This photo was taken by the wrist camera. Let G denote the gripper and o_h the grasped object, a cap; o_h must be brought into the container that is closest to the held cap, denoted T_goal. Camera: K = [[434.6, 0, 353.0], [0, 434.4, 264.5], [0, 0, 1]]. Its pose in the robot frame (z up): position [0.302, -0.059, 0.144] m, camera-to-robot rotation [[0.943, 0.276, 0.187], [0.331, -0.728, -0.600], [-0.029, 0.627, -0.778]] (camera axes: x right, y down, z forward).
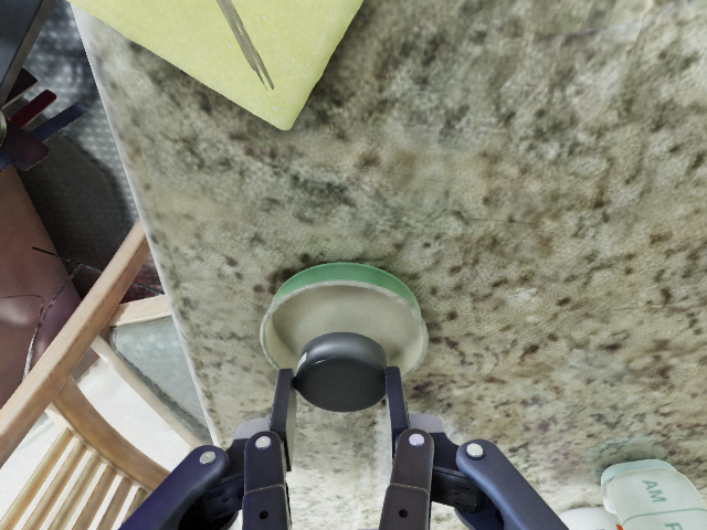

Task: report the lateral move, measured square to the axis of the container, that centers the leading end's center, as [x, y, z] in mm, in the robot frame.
[-2.5, 7.7, 0.0]
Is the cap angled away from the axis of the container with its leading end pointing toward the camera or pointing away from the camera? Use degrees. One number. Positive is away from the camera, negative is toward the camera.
0
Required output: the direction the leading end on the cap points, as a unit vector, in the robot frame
[-0.02, 0.00, -1.00]
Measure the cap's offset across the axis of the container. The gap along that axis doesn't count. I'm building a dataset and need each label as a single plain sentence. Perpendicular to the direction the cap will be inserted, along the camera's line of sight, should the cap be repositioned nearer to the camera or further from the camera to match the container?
It should be repositioned nearer to the camera.
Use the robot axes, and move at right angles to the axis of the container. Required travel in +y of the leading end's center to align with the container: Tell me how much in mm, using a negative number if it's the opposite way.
7.7
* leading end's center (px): (343, 361)
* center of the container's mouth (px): (344, 345)
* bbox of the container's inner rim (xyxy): [265, 286, 423, 392]
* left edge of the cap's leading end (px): (298, 359)
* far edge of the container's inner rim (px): (341, 392)
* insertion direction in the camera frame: [0.03, -0.63, 0.78]
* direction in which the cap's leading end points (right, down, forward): [0.01, -0.63, 0.78]
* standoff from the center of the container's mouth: 2.3 mm
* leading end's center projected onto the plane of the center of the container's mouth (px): (343, 357)
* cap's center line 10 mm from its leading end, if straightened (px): (342, 379)
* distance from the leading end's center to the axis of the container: 8.1 mm
